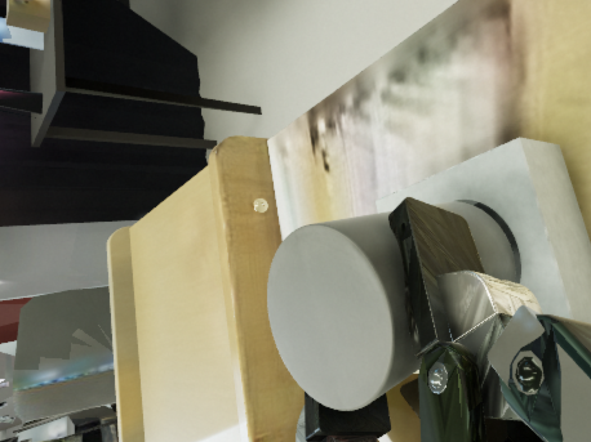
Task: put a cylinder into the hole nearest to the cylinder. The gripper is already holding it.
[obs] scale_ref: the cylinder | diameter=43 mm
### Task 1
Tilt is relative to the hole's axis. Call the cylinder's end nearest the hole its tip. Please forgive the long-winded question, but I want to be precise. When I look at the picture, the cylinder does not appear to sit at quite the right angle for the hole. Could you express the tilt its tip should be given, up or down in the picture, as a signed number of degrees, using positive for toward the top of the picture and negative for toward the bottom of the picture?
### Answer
-5°

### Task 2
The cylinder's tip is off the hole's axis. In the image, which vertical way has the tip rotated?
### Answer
Up

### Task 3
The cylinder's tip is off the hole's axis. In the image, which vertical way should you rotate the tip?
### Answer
Down

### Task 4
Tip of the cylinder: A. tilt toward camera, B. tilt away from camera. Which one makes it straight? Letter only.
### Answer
A
